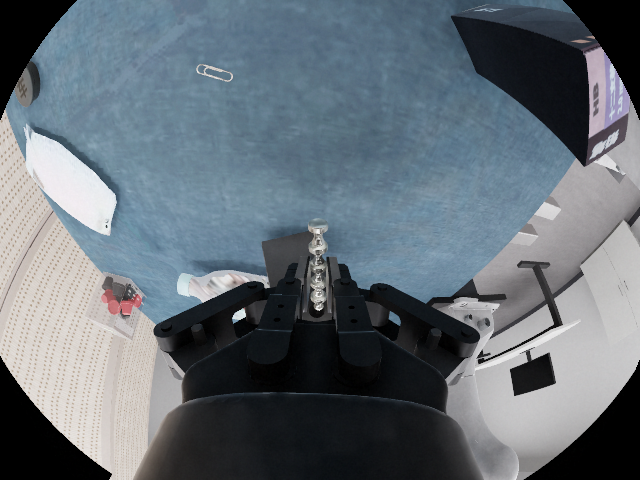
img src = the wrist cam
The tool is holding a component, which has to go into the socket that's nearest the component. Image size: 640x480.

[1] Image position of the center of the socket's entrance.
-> x=316, y=310
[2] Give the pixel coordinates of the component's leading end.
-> x=318, y=307
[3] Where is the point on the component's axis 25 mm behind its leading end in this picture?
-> x=318, y=286
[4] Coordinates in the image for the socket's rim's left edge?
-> x=308, y=310
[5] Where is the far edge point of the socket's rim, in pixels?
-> x=316, y=303
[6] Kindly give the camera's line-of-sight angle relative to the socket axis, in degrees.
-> 23
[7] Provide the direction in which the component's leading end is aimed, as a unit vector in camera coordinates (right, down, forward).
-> [0.00, 0.82, 0.57]
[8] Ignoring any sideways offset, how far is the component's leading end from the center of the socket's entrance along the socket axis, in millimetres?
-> 2.7 mm
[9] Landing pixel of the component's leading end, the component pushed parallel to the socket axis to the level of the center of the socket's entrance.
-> x=318, y=308
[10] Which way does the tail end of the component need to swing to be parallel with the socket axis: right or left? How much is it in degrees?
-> 0°
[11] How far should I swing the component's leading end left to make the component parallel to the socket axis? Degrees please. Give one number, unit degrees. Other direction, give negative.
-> 0
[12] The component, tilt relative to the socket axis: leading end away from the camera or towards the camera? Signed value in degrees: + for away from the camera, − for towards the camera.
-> -15
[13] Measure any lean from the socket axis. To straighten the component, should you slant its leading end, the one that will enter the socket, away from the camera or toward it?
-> away
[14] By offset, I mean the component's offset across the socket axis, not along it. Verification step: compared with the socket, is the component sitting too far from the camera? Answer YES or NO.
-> YES
